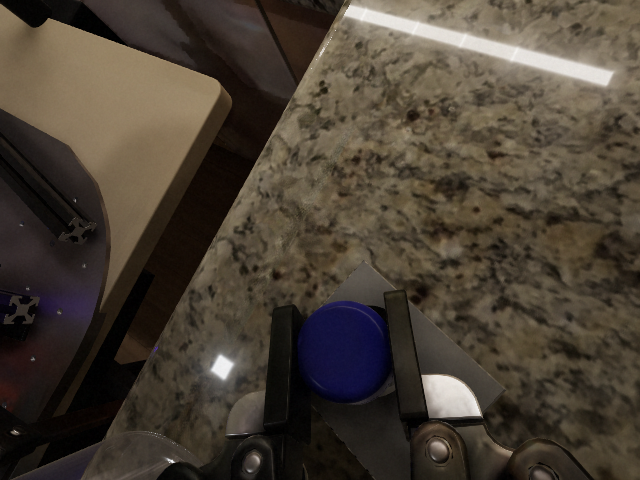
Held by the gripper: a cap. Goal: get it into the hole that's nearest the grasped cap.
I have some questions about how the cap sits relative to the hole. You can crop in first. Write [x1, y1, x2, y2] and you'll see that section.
[250, 250, 470, 470]
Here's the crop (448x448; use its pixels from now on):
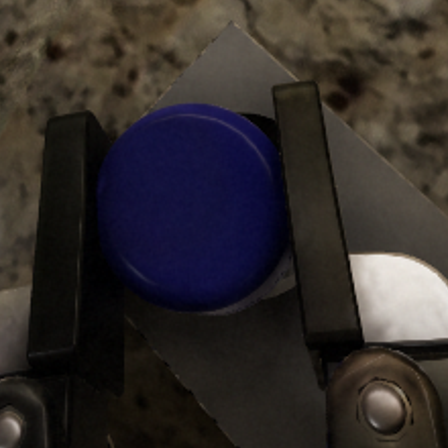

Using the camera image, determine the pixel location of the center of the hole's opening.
(239,203)

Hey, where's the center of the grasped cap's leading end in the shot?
(209,219)

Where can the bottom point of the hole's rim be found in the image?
(241,300)

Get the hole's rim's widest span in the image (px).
191 px

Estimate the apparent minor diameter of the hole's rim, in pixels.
178 px

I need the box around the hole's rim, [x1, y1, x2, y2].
[151, 111, 332, 300]

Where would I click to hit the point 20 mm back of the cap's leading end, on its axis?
(188,200)

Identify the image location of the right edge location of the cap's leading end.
(298,222)

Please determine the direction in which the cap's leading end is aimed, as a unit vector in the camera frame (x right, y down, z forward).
[0.24, 0.44, 0.87]

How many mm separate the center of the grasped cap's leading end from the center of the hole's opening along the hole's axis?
Can't tell exactly from nearly end-on: roughly 0 to 10 mm. A side view would help.

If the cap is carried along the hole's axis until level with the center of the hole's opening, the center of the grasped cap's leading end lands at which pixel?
(215,214)

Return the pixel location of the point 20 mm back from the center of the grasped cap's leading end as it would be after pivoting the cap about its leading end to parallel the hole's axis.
(188,236)

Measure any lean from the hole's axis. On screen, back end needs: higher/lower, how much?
Lower, 14.2°

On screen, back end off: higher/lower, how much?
Higher, 14.2°

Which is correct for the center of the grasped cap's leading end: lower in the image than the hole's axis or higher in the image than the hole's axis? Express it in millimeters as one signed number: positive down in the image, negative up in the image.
2.0

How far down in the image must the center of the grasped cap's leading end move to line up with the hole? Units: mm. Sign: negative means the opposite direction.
-2.0
